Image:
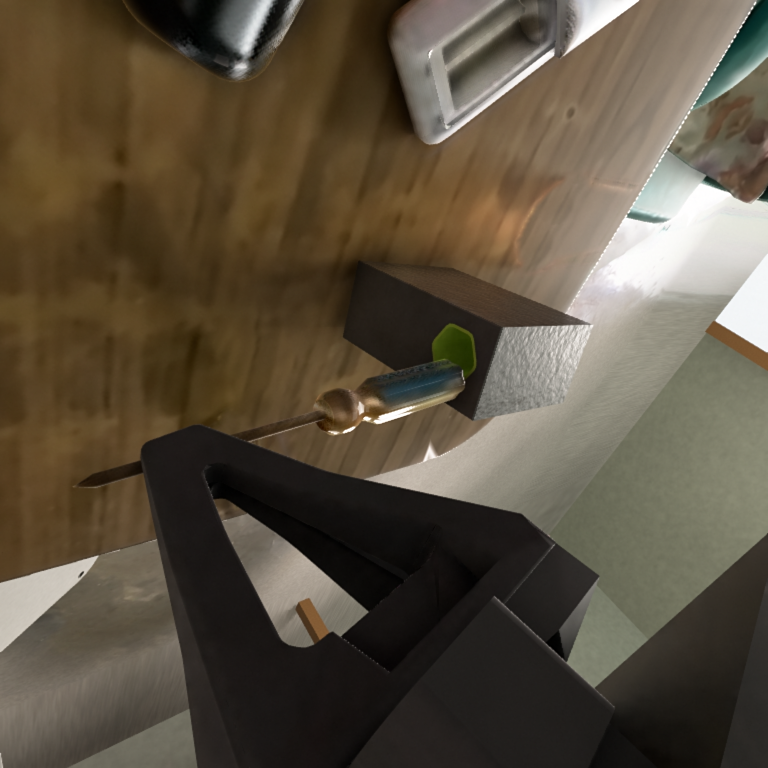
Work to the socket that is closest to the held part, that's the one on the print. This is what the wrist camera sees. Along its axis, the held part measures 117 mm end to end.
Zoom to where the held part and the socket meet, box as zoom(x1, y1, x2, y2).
zoom(330, 270, 550, 490)
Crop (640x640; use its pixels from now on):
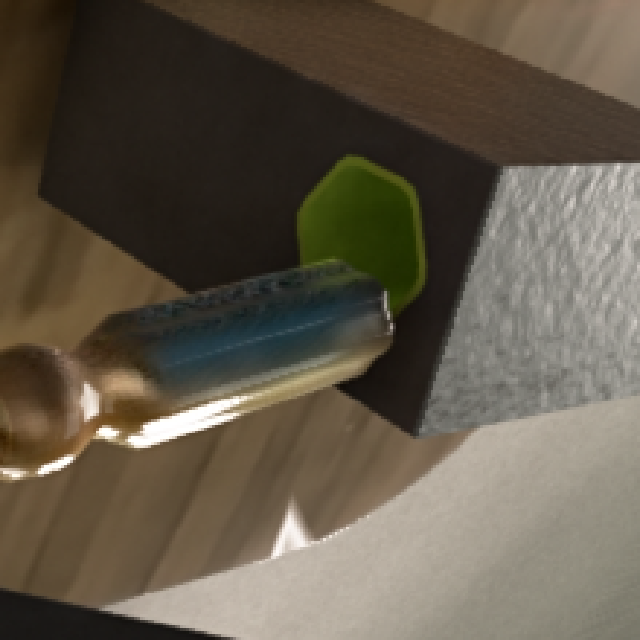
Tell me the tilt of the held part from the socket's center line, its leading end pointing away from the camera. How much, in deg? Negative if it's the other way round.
+2
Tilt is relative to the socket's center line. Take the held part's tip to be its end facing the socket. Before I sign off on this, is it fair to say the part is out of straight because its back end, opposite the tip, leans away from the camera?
No
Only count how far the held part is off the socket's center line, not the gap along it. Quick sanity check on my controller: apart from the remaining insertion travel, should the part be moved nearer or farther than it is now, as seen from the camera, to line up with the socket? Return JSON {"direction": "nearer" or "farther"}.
{"direction": "farther"}
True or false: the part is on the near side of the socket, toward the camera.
True
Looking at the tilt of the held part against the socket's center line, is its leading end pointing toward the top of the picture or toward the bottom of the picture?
up
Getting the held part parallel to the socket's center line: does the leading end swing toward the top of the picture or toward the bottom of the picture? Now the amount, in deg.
down, 6°
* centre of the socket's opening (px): (358,246)
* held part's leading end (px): (362,312)
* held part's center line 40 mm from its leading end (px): (107,386)
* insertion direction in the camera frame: [0.75, -0.09, 0.66]
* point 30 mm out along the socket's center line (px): (167,261)
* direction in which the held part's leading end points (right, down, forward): [0.72, -0.19, 0.67]
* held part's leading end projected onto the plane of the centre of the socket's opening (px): (373,311)
